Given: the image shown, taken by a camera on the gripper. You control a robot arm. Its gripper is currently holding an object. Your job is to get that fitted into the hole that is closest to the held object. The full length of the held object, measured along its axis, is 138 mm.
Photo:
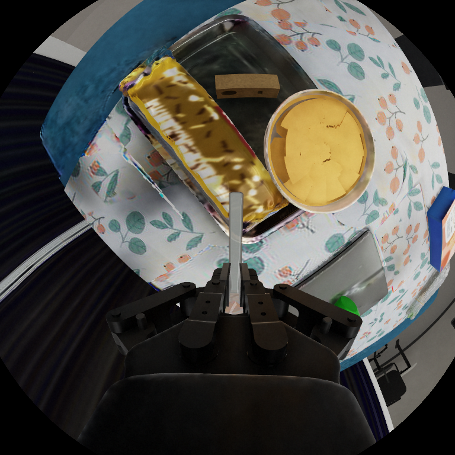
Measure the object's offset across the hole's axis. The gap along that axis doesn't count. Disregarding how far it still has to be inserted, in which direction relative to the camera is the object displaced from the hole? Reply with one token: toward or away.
toward
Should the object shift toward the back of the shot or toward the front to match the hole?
Toward the back
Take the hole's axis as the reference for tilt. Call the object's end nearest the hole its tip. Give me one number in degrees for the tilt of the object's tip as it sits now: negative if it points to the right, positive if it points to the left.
-3.7°
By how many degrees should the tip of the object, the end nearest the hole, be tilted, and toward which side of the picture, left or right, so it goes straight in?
3.7° to the left
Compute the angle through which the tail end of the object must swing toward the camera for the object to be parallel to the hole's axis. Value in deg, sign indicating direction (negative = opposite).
-0.7
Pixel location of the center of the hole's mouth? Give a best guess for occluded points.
(228, 93)
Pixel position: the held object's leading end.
(236, 191)
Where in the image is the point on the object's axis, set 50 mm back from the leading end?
(235, 251)
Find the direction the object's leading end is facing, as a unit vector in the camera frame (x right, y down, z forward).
[0.01, -1.00, -0.10]
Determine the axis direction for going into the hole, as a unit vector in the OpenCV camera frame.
[-0.06, -0.99, -0.11]
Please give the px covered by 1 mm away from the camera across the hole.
0.6
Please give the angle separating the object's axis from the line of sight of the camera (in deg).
84.3 degrees
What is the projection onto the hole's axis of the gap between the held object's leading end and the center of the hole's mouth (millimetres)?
100.6 mm
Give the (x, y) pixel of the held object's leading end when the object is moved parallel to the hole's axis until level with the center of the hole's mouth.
(228, 89)
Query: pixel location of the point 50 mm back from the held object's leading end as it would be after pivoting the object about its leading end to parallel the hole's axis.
(239, 251)
